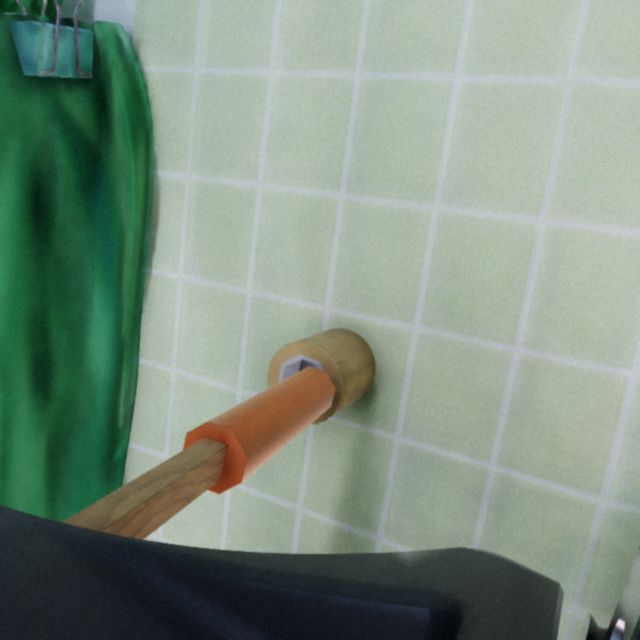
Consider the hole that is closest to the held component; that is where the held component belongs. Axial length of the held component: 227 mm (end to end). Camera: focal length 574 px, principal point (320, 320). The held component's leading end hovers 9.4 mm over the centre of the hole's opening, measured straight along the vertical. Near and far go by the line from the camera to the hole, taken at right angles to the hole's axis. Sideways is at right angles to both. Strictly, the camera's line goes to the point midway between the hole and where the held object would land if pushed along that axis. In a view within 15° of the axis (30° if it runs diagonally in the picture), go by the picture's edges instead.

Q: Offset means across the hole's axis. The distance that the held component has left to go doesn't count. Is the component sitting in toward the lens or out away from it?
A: in
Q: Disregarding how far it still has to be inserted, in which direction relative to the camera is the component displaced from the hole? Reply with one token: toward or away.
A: toward
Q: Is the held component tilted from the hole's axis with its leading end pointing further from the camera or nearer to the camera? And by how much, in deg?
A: further, 9°
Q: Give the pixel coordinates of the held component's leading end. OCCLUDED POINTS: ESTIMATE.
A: (312, 390)
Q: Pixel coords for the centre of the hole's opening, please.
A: (303, 383)
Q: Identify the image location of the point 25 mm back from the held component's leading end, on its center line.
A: (287, 407)
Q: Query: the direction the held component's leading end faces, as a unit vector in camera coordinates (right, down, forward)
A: [0.30, -0.09, 0.95]
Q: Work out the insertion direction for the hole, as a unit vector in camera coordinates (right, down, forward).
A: [0.44, -0.13, 0.89]
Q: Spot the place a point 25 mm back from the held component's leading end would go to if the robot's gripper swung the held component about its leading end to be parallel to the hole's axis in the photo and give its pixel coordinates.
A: (276, 409)
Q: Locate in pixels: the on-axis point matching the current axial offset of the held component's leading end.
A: (291, 389)
